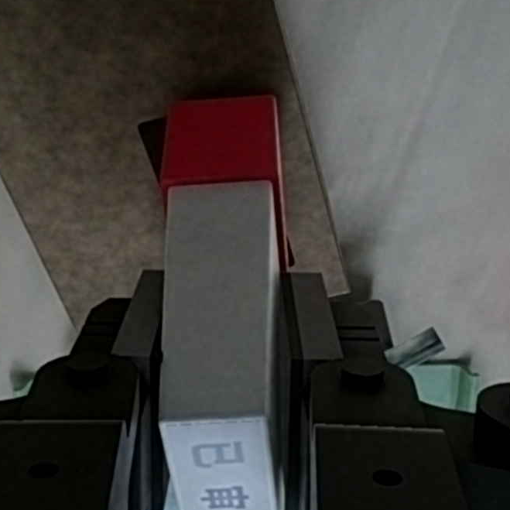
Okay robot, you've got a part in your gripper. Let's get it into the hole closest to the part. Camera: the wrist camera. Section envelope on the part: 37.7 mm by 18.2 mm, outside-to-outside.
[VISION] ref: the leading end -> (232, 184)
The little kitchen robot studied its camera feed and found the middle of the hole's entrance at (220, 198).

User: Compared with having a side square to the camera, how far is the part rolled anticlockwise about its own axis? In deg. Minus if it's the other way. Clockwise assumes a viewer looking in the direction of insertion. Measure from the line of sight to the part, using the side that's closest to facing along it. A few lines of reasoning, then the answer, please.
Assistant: Across its leading end, its midline runs from (182, 187) to (281, 181)
Square to the camera, that would run from (182, 183) to (282, 185)
So it's rolled about 6° anticlockwise
Final answer: 6

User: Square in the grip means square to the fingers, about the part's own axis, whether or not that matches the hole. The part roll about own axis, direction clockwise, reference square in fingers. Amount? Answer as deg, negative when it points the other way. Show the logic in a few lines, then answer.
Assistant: Across its leading end, its midline runs from (182, 187) to (281, 181)
Square in the fingers, that would run from (182, 184) to (282, 185)
So it's rolled about 6° anticlockwise
Final answer: -6

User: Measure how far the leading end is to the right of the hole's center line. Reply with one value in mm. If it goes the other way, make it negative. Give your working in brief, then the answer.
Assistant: Leading end at (232, 184), hole at (220, 198)
Gap along the axis ≈ 4.6 mm
Pushed straight in, it lands at (231, 170)
Its miss has a component of 12.7 px to the right
Scale that way ≈ 5.35 px/mm
Offset = 12.7 / 5.35 = 2.4 mm
Final answer: 2.4

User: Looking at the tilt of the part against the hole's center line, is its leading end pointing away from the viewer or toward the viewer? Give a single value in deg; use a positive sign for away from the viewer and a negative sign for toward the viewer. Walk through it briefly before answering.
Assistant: Leading end at (232, 184)
50 mm back along its center line: (227, 406)
If it were straight, that would be at (248, 384)
The difference has a component of 21.6 px away from the viewer
At about 5.17 px/mm, that's 21.6 / 5.17 = 4.2 mm
Its tail end leans asin(4.2 / 50) = 5° that way, so its leading end points toward the viewer
Final answer: -5

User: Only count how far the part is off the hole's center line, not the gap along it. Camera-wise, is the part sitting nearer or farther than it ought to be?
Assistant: nearer

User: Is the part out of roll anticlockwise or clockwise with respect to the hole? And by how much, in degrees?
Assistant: 10° clockwise

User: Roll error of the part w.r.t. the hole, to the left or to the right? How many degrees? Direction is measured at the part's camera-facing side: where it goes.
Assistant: 10° right
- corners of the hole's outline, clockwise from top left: (135, 124), (245, 95), (295, 265), (198, 289)
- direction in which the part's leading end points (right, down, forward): [0.01, -0.62, 0.79]
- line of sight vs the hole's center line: 34°
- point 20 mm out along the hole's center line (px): (224, 264)
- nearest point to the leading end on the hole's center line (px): (221, 212)
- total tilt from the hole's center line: 6°
